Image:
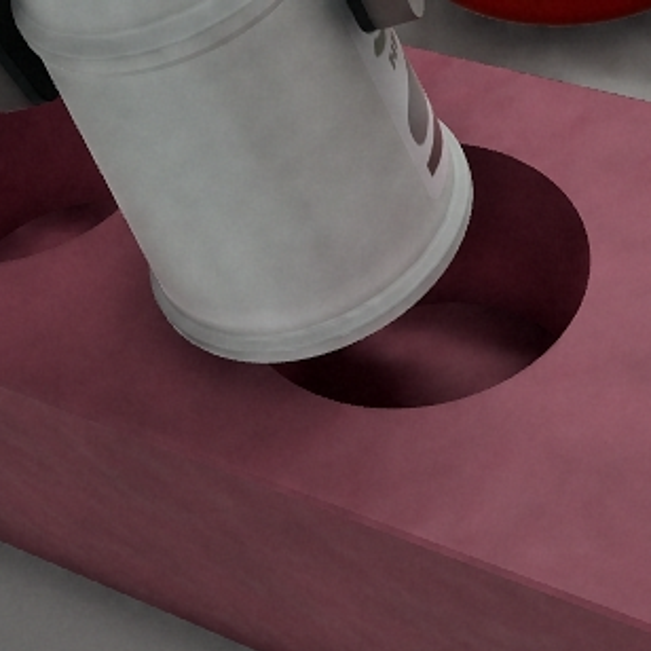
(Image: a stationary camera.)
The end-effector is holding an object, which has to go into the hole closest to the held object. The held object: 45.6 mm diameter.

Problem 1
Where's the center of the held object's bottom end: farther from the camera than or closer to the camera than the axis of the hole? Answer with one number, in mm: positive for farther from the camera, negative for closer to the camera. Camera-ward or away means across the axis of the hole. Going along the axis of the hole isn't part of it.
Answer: 6.1

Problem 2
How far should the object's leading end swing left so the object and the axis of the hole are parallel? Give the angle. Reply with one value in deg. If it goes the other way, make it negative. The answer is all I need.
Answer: 10

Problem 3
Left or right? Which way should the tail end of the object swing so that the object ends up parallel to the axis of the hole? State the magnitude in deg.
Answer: right, 10°
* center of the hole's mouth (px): (410, 265)
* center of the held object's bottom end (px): (311, 228)
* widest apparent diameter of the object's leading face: 337 px
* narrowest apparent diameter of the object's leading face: 229 px
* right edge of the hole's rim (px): (584, 227)
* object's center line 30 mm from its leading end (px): (224, 64)
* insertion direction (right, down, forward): [0.14, 0.61, 0.78]
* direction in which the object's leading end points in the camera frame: [0.31, 0.58, 0.75]
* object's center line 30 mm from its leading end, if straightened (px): (266, 55)
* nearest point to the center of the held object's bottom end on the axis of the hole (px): (406, 241)
